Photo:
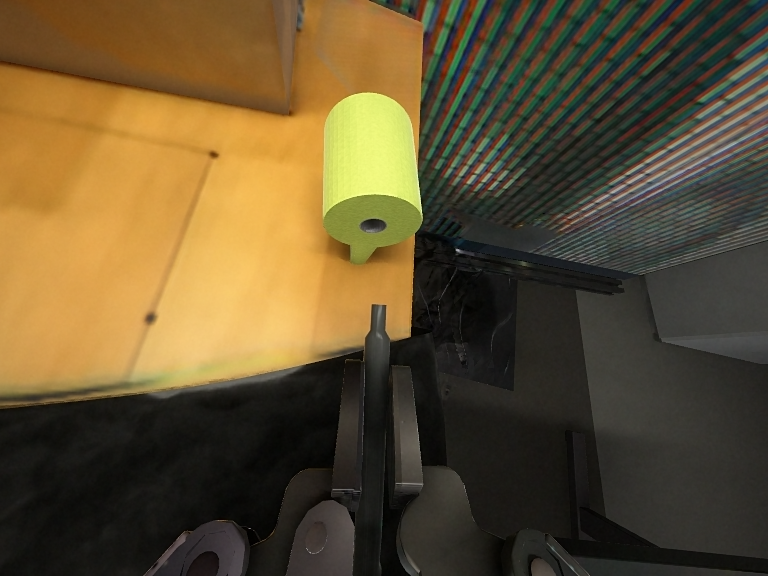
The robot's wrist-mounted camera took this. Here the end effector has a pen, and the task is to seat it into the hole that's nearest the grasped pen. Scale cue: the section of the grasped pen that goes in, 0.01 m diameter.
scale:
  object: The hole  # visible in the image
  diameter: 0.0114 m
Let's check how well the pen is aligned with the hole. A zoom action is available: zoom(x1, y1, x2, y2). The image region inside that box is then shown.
zoom(240, 180, 480, 420)
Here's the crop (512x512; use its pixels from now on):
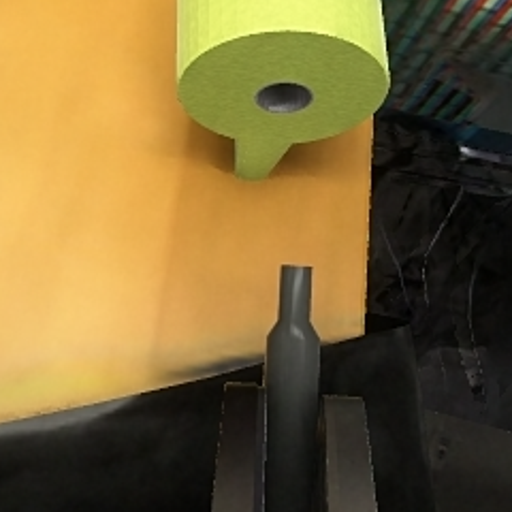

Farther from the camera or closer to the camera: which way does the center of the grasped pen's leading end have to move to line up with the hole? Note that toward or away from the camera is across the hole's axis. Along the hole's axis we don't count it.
Farther

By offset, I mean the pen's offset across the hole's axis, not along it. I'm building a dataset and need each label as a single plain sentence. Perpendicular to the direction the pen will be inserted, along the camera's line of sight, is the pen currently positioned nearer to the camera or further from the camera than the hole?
It is positioned nearer to the camera.

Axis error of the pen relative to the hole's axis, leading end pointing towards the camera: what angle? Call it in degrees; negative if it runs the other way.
11

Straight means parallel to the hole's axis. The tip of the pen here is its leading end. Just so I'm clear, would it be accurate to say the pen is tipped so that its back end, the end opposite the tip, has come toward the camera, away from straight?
No

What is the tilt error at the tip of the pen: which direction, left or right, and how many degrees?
Right, 6°

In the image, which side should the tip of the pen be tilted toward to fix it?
Left

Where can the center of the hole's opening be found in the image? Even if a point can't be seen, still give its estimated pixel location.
[284, 98]

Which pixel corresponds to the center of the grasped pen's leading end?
[296, 265]

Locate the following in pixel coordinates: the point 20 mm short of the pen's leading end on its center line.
[291, 376]

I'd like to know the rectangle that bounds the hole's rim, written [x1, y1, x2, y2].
[256, 83, 311, 112]

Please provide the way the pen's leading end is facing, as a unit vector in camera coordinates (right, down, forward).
[0.05, -0.99, 0.09]

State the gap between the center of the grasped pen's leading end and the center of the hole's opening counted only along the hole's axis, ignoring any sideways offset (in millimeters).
36.5

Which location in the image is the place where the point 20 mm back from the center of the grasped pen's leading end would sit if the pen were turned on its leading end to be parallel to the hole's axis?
[302, 378]
